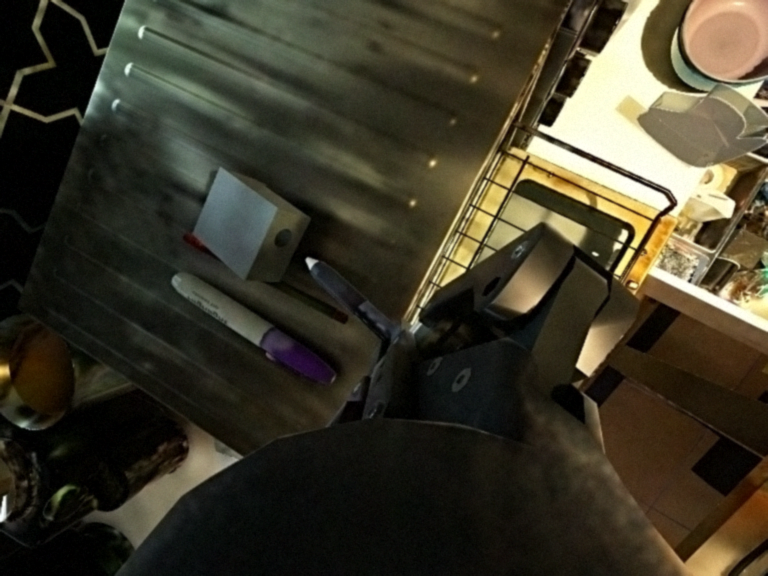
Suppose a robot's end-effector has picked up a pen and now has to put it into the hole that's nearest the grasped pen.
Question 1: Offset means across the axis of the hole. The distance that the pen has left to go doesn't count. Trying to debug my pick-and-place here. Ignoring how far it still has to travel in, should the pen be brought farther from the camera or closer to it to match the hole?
Closer
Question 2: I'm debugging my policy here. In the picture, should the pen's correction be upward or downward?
Upward
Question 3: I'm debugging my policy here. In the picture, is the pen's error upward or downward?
Downward
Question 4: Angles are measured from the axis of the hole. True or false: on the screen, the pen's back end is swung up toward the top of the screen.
False
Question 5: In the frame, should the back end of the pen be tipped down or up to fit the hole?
up
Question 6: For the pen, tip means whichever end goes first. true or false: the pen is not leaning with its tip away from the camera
true
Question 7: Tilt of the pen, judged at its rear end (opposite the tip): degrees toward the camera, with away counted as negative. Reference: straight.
-4°
